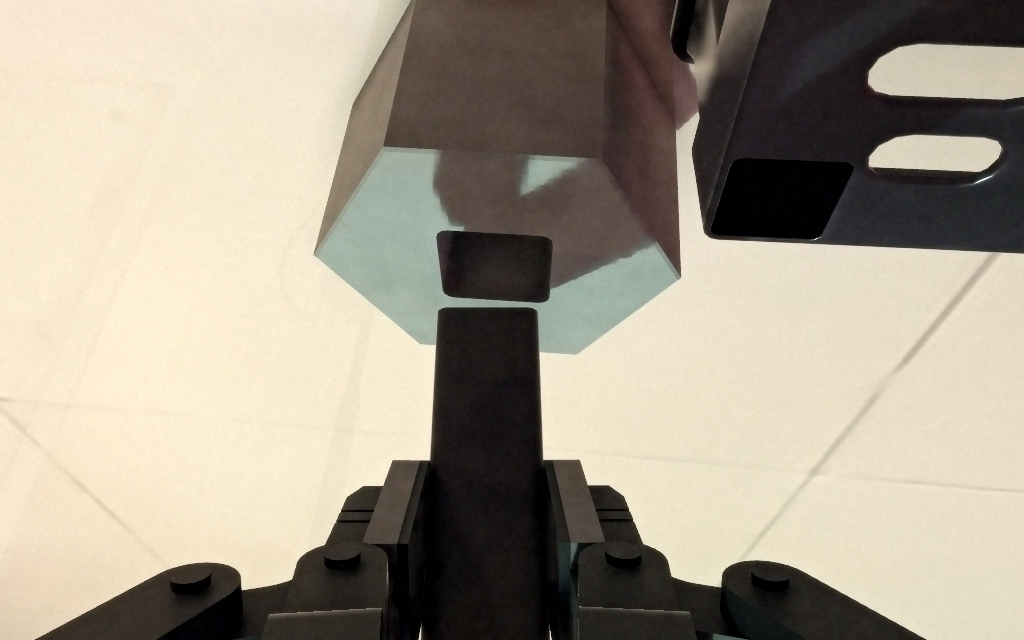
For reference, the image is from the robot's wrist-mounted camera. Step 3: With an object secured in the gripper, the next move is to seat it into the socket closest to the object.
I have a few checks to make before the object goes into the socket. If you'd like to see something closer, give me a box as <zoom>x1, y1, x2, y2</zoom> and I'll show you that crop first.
<zoom>170, 80, 730, 640</zoom>
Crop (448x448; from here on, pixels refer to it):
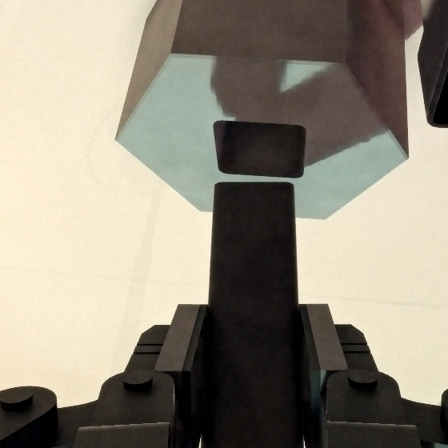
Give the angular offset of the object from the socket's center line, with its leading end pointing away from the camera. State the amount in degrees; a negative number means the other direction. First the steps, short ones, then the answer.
If it were straight, the object would be seen about 58° from end-on
It's seen about 55° from end-on
Its tail end leans 58 - 55 = 3° towards the camera, so its leading end points away from the camera
Answer: 3
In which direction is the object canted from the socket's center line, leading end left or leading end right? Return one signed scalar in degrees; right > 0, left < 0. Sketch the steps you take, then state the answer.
Leading end at (254, 204)
50 mm back along its center line: (253, 382)
If it were straight, that would be at (234, 385)
The difference has a component of 18.4 px right
At about 4.31 px/mm, that's 18.4 / 4.31 = 4.3 mm
Its tail end leans asin(4.3 / 50) = 5° that way, so its leading end points left
Answer: -5
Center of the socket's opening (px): (260, 150)
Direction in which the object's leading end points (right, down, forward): [-0.01, -0.81, 0.59]
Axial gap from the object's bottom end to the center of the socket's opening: 18.3 mm
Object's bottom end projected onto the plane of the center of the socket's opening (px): (260, 150)
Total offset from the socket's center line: 0.1 mm
